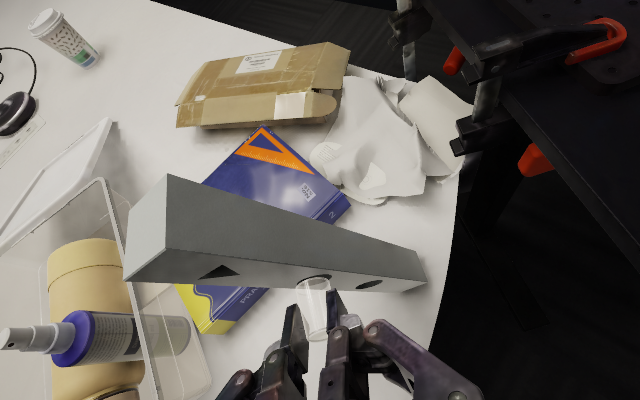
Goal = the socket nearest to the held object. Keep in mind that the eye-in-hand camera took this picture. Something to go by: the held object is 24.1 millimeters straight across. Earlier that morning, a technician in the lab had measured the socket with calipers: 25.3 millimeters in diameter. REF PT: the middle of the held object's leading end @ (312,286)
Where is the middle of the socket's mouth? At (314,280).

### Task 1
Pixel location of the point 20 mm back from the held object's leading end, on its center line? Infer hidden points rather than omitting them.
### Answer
(318,313)
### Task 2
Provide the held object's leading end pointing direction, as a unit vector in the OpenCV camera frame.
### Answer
[-0.23, -0.72, 0.66]
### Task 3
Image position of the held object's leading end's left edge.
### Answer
(295,290)
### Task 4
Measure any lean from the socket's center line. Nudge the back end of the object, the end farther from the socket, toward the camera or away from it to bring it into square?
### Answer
Away from it
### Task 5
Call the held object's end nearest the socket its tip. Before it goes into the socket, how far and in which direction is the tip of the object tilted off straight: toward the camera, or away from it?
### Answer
13° away from the camera
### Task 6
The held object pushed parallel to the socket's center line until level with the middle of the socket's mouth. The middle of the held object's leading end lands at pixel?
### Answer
(311,281)
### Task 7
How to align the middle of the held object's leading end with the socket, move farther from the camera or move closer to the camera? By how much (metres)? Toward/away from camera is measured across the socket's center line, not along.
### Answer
Unclear from this view: somewhere between 0.0100 m closer and 0.0020 m farther. I'd look again from closer, or from another side.
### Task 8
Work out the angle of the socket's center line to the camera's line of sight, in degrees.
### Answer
76
